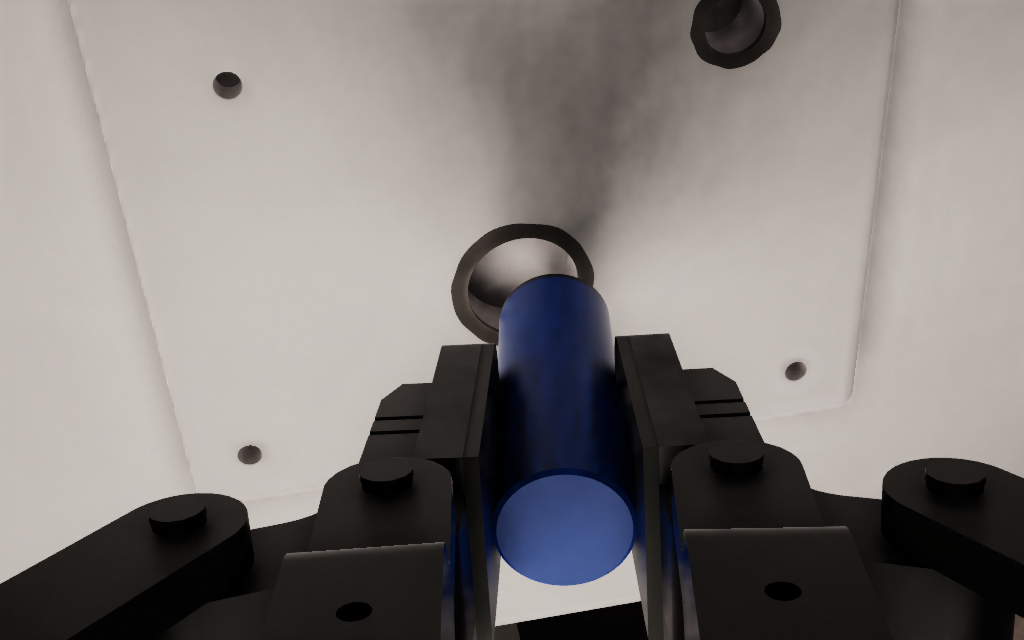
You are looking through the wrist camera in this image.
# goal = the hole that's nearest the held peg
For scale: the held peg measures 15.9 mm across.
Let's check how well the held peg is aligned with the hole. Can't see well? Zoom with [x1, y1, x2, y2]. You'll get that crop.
[260, 120, 780, 640]
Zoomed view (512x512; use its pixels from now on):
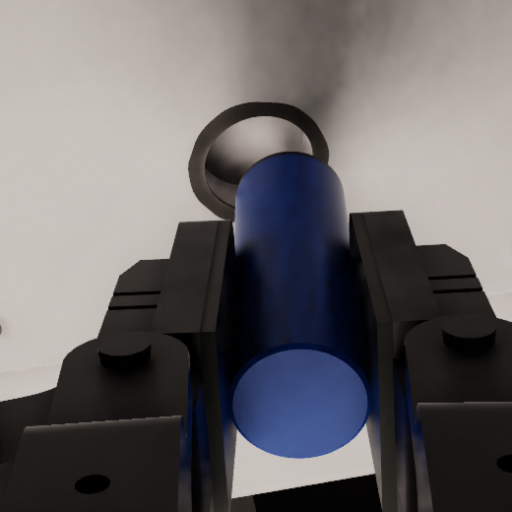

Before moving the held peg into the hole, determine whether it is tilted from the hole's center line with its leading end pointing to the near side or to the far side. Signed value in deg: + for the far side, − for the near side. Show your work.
If it were straight, the held peg would be seen about 35° from end-on
It's seen about 28° from end-on
Its tail end leans 35 - 28 = 7° to the near side, so its leading end points to the far side
Final answer: 7

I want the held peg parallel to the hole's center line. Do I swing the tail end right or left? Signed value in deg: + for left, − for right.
-8

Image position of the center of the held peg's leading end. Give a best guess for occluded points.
(289,198)

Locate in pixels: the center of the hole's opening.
(259,165)

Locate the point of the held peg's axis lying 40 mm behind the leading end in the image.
(297,357)

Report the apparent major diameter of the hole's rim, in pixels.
111 px

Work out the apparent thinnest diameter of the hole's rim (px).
93 px

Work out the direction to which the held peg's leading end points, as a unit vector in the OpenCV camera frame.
[0.01, -0.46, 0.89]

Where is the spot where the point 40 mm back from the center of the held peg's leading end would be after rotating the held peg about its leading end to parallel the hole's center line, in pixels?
(358,377)

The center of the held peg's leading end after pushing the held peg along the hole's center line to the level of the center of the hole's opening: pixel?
(275,161)
